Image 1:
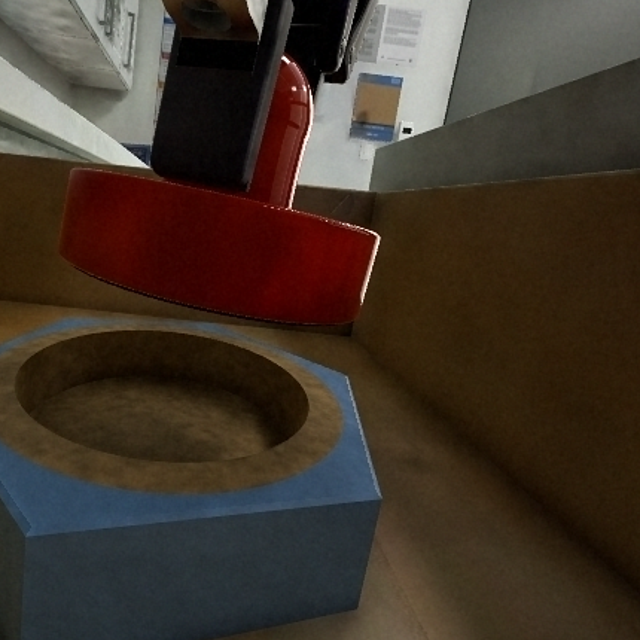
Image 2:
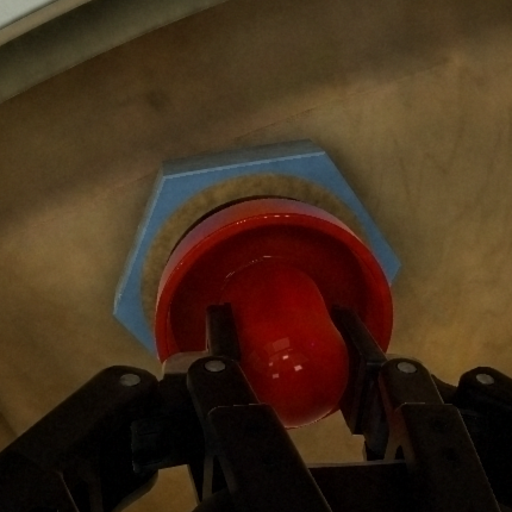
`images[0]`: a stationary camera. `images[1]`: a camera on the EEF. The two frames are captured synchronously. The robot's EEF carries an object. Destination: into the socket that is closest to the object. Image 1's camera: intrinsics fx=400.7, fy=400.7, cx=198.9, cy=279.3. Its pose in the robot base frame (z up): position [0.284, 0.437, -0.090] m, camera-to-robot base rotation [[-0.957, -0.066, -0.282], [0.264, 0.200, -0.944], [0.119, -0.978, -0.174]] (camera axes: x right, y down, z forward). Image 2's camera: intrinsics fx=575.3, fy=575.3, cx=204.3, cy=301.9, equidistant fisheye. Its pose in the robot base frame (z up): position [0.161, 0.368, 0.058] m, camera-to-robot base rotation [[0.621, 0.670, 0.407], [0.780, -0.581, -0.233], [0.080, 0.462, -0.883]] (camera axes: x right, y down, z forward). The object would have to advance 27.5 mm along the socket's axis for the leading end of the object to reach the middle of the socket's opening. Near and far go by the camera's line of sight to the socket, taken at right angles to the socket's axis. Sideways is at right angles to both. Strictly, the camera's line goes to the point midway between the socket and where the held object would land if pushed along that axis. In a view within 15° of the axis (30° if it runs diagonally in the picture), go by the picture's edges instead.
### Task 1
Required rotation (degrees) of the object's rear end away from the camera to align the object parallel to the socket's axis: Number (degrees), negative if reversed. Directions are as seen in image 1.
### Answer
-1
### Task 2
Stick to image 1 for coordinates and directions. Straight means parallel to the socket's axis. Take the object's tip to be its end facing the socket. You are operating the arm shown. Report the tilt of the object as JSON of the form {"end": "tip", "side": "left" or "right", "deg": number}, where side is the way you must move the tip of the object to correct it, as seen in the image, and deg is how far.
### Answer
{"end": "tip", "side": "right", "deg": 5}
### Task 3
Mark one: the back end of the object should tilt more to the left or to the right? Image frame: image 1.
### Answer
left
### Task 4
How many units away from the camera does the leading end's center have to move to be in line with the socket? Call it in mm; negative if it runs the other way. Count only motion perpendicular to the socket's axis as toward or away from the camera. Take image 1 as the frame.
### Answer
1
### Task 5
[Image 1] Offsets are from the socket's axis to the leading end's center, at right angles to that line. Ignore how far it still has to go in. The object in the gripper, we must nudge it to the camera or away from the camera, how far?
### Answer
Away from the camera, 1 mm.
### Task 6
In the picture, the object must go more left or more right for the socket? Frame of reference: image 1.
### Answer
More left
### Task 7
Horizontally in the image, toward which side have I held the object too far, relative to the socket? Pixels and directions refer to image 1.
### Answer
The right.
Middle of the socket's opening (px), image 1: [167, 374]
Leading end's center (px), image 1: [207, 279]
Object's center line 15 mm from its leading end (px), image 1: [220, 222]
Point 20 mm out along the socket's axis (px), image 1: [175, 303]
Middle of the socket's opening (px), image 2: [261, 289]
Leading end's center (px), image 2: [269, 307]
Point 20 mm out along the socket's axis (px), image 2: [270, 315]
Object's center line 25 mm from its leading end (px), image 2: [280, 340]
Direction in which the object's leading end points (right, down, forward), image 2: [-0.03, -0.39, 0.92]
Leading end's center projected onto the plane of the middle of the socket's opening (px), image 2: [255, 272]
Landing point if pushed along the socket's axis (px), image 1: [195, 378]
